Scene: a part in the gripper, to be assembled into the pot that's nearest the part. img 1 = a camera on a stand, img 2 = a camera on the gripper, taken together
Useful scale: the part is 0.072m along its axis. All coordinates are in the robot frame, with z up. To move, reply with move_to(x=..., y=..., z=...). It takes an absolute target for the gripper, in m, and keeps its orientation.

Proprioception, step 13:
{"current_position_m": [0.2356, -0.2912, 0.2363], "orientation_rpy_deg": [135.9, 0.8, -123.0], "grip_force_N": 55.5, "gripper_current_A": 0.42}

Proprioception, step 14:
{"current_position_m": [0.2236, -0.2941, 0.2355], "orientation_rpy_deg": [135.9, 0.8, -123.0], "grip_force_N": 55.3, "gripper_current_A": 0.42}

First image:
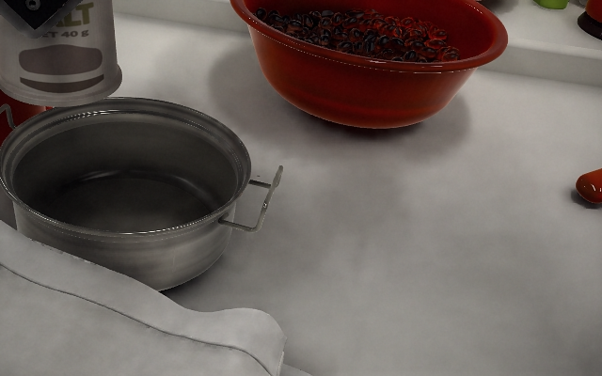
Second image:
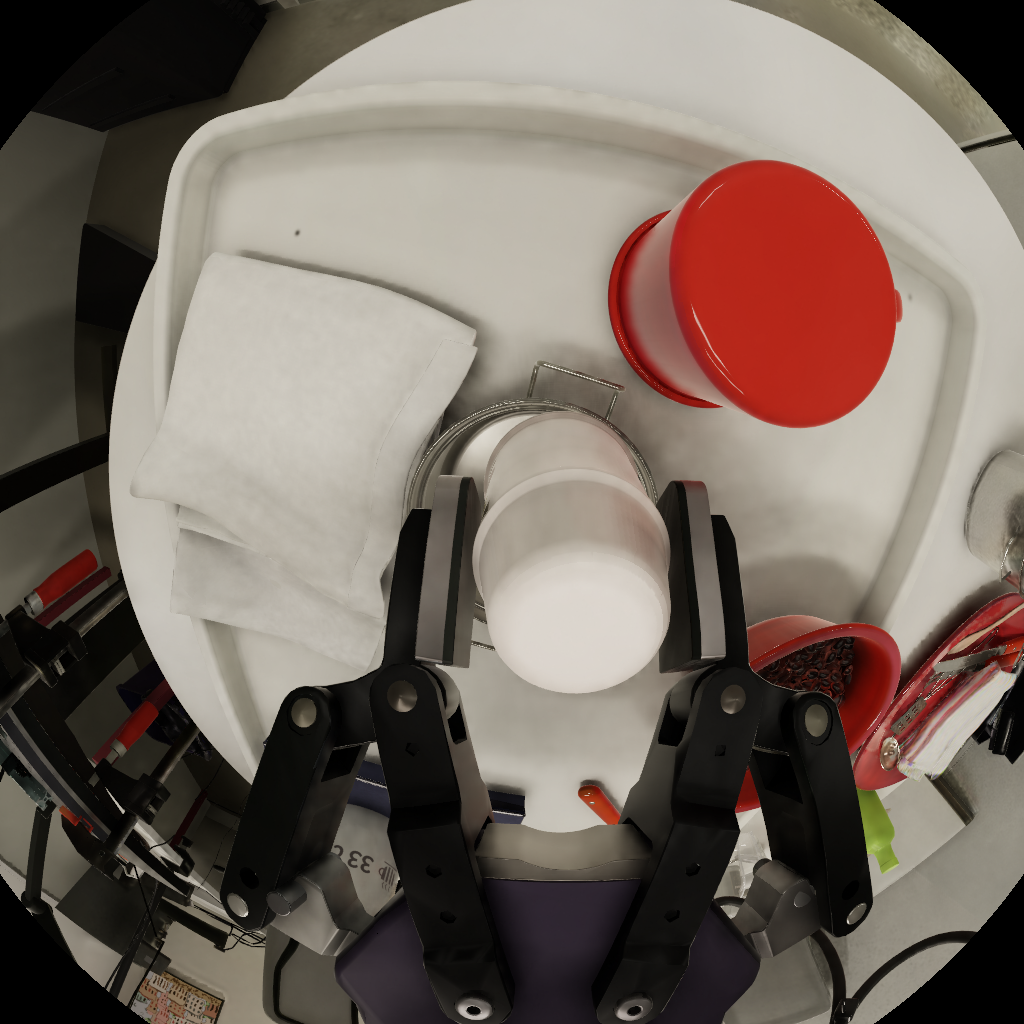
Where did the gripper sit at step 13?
[0.2356, -0.2912, 0.2363]
